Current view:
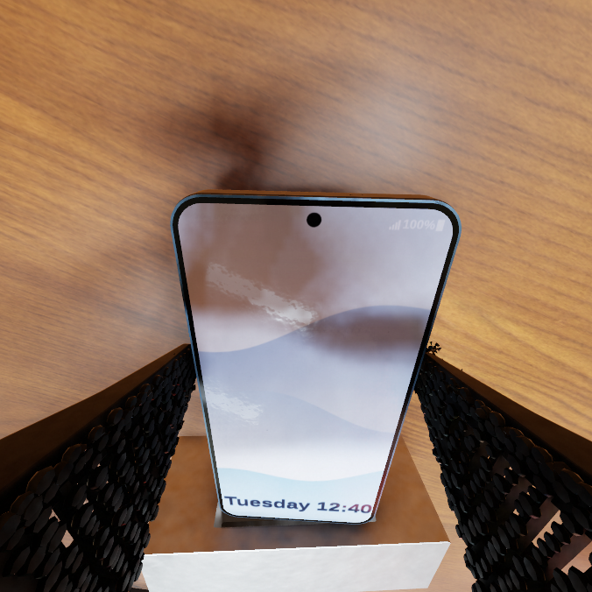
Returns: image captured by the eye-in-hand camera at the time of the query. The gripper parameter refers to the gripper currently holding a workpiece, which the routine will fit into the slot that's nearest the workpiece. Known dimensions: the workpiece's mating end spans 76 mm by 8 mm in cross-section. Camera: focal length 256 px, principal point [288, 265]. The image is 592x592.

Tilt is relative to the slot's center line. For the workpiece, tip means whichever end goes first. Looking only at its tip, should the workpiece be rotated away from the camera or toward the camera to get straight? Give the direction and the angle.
Toward the camera, 2°
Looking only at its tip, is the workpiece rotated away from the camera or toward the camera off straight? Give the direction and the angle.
Away from the camera, 2°
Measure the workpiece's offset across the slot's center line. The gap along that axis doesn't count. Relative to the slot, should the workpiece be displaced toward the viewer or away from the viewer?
Away from the viewer
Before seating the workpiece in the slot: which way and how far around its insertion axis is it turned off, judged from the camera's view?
clockwise 5°
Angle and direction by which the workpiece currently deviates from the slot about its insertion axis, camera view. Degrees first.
5° clockwise
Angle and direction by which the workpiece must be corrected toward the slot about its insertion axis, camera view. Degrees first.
5° counterclockwise
